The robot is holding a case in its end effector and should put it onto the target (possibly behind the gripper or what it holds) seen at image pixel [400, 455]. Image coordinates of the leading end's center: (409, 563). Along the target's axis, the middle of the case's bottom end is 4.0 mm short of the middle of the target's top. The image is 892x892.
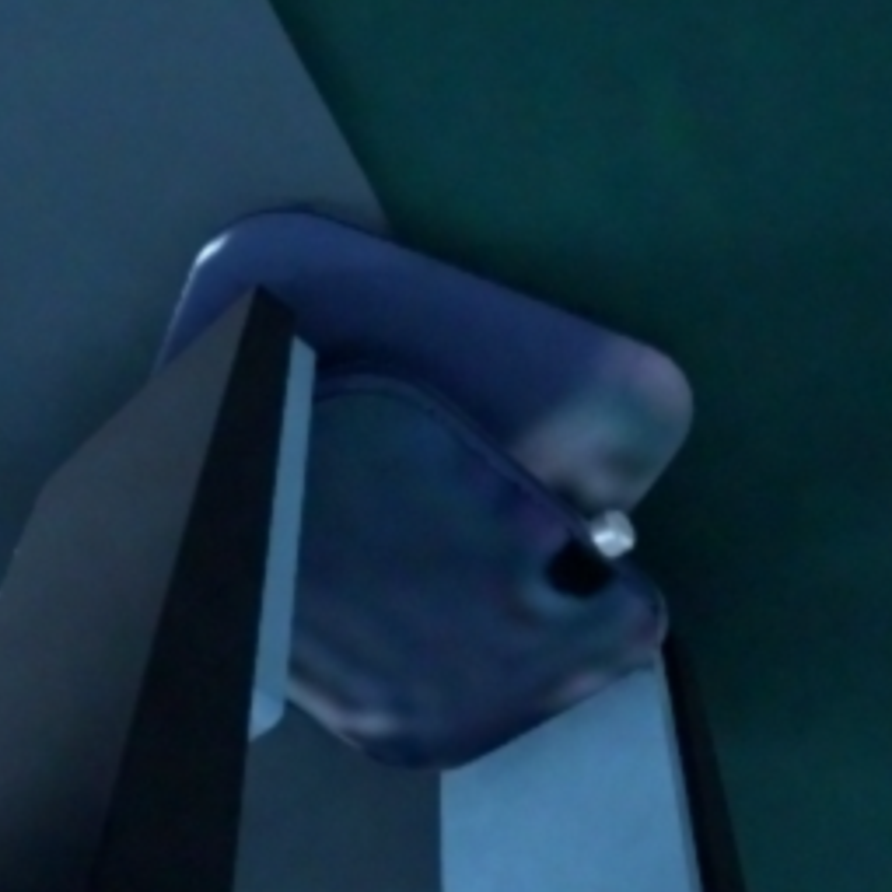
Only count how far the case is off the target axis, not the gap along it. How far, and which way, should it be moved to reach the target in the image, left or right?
0.8 mm left

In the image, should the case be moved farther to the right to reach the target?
No

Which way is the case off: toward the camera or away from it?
Away from the camera, 9.7 mm.

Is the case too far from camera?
Yes

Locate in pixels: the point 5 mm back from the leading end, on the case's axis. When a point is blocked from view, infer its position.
(409, 602)

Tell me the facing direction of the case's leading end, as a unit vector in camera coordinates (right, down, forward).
[0.02, -0.72, 0.69]

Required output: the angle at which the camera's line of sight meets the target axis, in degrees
39

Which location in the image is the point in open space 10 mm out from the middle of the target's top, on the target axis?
(400, 529)

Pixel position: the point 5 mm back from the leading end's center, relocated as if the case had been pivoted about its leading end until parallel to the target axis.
(410, 602)

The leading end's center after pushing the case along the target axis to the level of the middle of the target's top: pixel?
(409, 534)

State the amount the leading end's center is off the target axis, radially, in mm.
9.7
